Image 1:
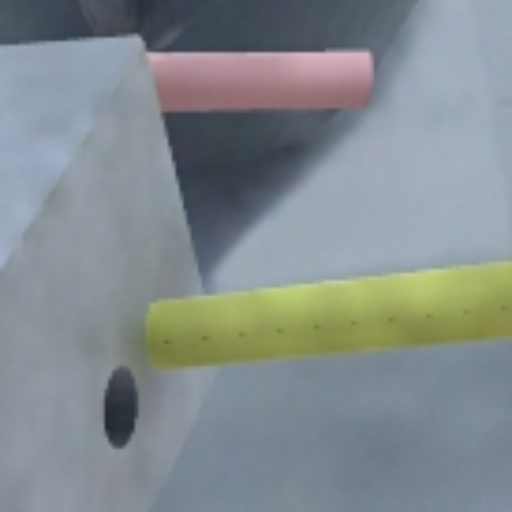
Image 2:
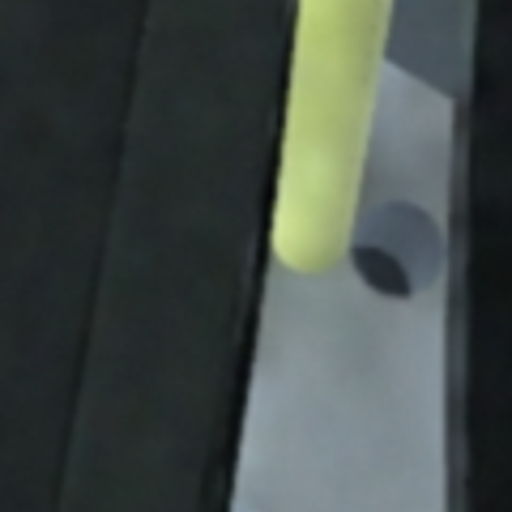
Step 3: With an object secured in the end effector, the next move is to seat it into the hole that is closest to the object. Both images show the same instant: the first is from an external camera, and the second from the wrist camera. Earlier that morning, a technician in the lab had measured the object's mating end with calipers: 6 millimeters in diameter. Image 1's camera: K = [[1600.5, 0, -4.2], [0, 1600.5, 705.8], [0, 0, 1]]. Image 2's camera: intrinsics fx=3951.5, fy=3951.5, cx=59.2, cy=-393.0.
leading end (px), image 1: (158, 336)
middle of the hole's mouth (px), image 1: (120, 407)
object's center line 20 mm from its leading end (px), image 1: (384, 312)
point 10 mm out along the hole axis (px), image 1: (228, 412)
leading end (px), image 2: (310, 233)
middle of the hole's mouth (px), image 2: (398, 248)
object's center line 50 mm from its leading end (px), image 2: (330, 77)
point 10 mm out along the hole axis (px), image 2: (420, 221)
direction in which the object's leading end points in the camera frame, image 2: [0.03, 0.34, 0.94]
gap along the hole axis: 2 mm
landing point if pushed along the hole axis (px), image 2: (306, 238)
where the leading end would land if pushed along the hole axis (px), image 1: (138, 335)
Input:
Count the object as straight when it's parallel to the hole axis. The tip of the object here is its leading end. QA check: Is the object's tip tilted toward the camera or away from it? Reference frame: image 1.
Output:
The tip is tilted 2° toward the camera.
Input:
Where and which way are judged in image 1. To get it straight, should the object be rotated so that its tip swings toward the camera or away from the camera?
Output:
Away from the camera
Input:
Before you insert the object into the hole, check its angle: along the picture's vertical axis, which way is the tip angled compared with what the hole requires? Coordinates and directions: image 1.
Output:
Down
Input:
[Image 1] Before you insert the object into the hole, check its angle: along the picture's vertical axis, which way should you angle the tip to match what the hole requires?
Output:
Up
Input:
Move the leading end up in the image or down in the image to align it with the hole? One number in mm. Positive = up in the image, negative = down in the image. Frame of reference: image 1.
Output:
-6
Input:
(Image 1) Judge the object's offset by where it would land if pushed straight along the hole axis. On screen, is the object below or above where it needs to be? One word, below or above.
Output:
above
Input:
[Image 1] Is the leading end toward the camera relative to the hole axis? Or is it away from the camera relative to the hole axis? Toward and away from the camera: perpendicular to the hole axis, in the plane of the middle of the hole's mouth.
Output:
away
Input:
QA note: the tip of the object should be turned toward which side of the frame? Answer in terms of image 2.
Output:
Left
